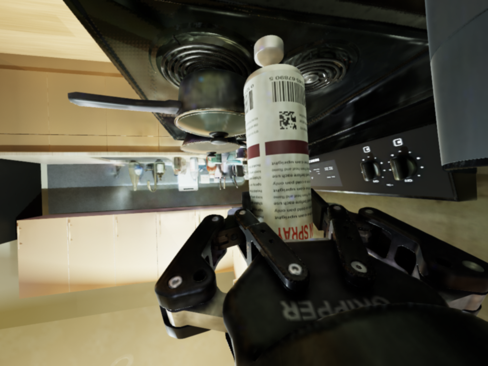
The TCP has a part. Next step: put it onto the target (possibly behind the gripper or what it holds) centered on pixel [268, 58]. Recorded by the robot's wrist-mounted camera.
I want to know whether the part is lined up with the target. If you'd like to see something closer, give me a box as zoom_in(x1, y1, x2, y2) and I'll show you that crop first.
zoom_in(180, 0, 380, 200)
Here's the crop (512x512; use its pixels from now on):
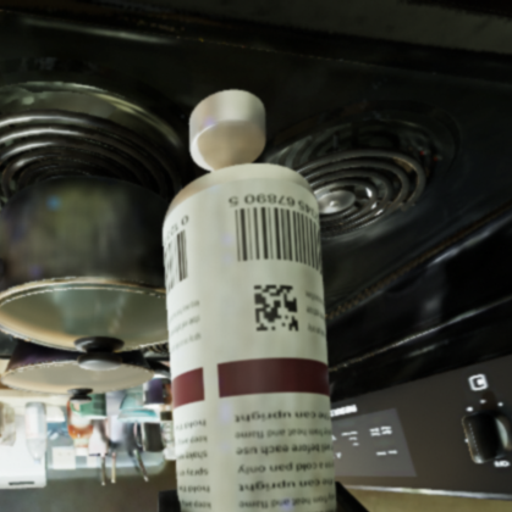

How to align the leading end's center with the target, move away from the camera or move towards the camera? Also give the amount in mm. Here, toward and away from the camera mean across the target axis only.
towards, 1.8 mm

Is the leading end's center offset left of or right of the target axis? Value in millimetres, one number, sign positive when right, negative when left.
2.6

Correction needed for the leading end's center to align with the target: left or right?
left

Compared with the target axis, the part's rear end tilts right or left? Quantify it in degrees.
right, 1.4 degrees

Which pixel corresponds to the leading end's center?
(237, 210)

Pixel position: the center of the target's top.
(227, 149)

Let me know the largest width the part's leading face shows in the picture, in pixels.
150 px

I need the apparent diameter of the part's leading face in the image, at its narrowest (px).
82 px

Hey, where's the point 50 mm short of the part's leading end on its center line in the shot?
(245, 352)

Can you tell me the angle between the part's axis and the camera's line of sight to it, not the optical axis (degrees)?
60.4 degrees

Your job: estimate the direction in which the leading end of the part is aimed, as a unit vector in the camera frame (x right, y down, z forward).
[-0.06, -1.00, 0.01]

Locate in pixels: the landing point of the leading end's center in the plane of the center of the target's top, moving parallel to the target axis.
(235, 151)
